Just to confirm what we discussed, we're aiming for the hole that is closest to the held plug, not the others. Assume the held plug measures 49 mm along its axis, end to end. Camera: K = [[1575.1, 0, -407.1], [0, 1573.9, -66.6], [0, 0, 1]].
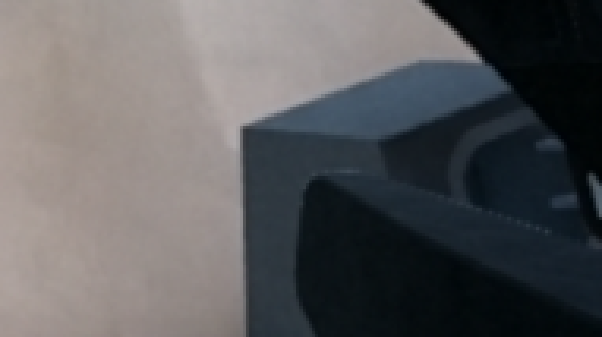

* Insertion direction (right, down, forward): [-0.27, 0.06, 0.96]
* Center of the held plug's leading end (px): (549,172)
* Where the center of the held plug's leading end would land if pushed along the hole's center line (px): (522,169)
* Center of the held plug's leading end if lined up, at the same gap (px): (556,205)
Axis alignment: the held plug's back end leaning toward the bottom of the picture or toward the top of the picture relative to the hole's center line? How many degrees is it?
Up, 5 degrees
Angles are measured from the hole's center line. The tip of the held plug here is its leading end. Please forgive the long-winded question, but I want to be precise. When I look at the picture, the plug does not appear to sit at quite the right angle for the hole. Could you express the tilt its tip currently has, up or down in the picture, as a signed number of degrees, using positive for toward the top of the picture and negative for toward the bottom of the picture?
-5°
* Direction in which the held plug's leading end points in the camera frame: [-0.31, 0.14, 0.94]
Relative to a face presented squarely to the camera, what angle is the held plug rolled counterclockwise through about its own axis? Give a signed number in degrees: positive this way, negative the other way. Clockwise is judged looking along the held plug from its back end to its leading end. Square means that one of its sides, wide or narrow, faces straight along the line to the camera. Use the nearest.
12
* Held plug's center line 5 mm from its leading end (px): (569,172)
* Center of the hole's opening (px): (529,201)
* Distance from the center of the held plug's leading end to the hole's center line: 7.4 mm
